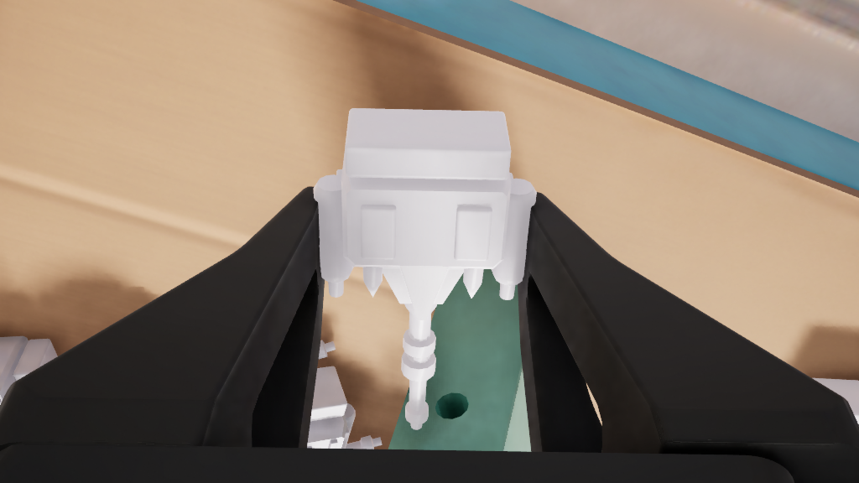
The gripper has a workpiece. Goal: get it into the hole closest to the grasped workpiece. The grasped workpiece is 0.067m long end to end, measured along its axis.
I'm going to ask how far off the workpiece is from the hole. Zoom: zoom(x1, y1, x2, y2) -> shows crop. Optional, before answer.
zoom(330, 273, 540, 483)
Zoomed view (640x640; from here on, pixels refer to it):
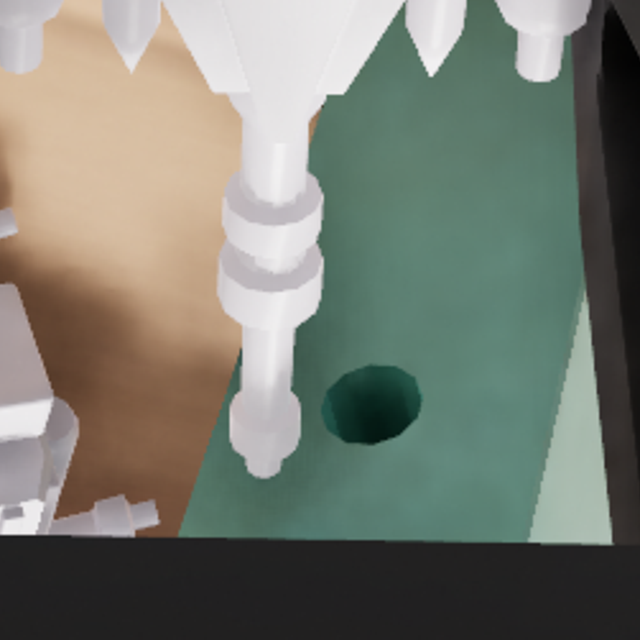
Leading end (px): [263, 464]
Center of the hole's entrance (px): [371, 404]
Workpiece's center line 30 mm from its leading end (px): [276, 93]
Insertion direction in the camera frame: [0.20, 0.76, 0.61]
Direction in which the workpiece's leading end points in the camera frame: [-0.03, 0.81, 0.58]
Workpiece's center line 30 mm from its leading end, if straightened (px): [153, 121]
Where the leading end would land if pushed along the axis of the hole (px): [273, 496]
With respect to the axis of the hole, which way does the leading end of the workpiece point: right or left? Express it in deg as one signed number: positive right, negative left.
-14
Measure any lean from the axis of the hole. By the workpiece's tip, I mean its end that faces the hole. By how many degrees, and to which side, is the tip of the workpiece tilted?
14° to the left
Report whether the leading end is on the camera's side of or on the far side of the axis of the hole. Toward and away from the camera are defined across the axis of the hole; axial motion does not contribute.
Camera's side
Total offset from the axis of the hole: 9 mm
